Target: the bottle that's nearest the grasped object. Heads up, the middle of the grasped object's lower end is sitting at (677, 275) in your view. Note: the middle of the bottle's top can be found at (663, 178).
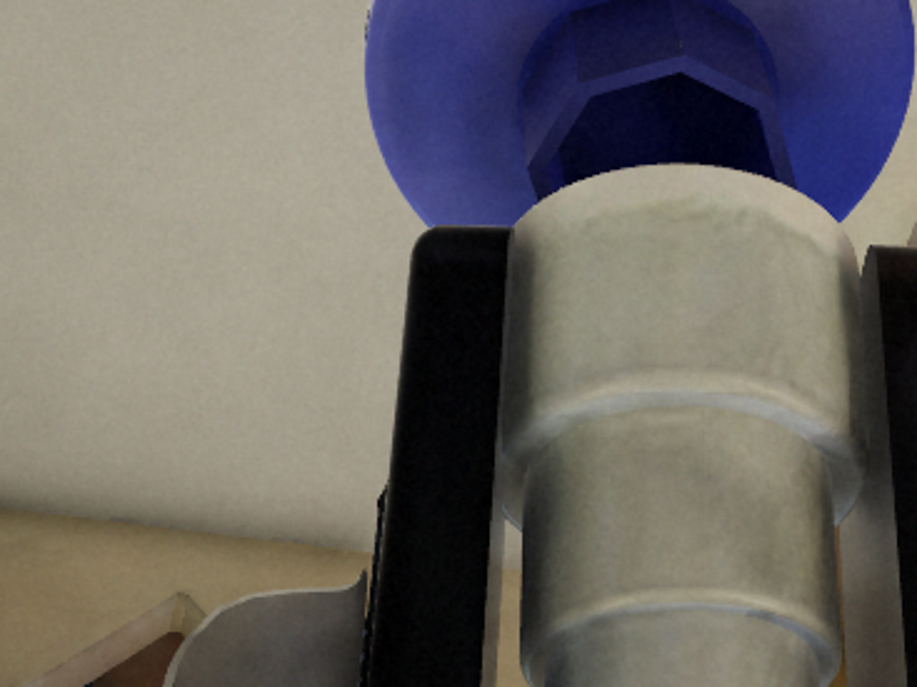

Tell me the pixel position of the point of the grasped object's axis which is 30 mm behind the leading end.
(676, 652)

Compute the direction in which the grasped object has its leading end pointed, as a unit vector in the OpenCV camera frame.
[-0.03, -0.75, 0.66]

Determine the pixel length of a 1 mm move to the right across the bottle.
12.2

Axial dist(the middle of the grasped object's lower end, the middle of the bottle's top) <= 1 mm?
No

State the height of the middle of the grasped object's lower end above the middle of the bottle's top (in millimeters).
14.0 mm

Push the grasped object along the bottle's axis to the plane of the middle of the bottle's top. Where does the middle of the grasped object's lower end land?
(659, 182)

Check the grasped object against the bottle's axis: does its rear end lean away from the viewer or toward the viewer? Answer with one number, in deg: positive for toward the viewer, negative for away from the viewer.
-20

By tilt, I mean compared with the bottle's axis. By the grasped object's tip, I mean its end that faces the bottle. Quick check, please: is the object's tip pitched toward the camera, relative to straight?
Yes

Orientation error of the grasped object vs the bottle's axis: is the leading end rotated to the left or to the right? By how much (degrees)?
Right, 9 degrees

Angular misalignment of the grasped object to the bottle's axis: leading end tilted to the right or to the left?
Right

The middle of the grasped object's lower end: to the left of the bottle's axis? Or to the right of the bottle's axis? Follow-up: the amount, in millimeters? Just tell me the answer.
Left, 0.4 mm
